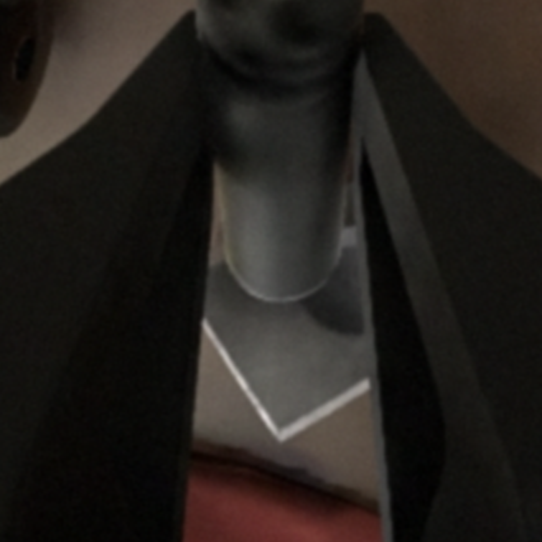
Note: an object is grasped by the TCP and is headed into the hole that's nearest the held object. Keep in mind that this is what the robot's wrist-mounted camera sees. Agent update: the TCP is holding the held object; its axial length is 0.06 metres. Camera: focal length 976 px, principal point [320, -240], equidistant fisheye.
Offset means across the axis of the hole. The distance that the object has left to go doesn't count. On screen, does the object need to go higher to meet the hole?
No
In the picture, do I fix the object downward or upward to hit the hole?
Fix it downward in the picture.
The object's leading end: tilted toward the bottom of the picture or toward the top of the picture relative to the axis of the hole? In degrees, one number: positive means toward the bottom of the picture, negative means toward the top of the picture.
15
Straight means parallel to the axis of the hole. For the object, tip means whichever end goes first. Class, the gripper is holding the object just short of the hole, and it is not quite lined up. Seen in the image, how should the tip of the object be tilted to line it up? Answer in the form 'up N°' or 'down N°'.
up 15°
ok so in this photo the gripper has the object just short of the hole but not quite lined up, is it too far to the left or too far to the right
too far to the left
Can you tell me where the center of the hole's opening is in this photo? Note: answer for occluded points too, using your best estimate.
[356, 279]
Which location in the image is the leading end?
[282, 262]
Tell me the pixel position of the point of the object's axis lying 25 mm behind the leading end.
[279, 167]
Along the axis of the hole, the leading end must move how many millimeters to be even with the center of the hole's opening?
Hard to tell when looking along the axis: probably 0 to 16 mm. A side view would settle it.
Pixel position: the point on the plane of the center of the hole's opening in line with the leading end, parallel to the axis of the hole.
[282, 268]
